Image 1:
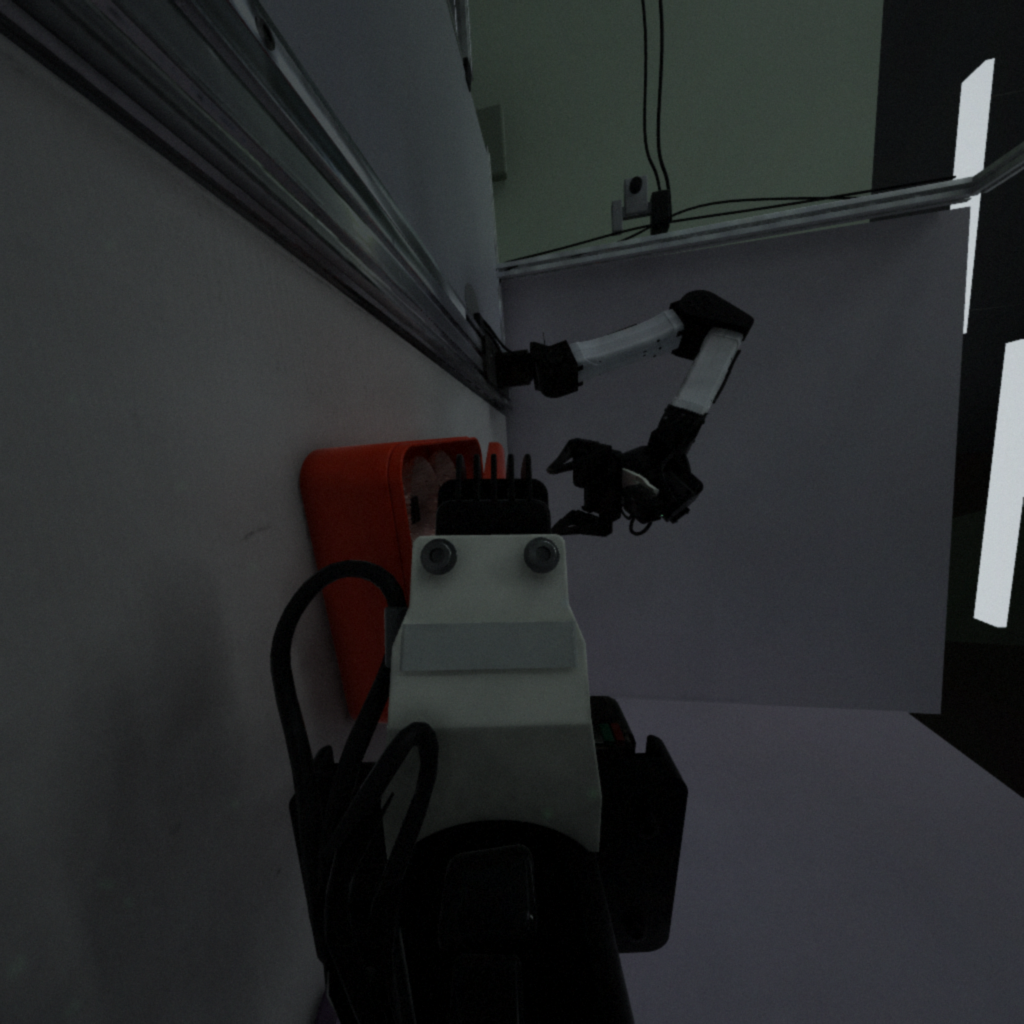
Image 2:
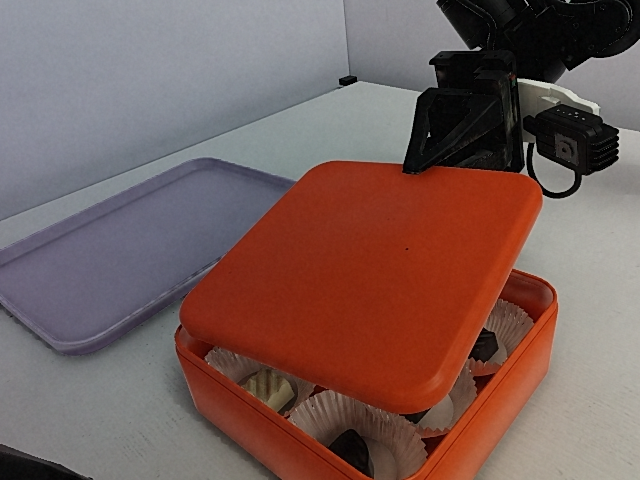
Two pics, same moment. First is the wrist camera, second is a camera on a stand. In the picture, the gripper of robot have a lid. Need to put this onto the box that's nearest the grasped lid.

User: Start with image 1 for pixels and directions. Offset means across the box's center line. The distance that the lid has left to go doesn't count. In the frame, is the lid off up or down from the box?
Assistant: down

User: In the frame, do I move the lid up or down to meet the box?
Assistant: up

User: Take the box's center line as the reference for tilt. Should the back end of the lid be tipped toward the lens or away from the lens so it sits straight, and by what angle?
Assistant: Toward the lens, 11°

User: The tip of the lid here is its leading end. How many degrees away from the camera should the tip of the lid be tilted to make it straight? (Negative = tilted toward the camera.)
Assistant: 11°

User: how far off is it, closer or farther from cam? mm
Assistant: closer, 12.4 mm
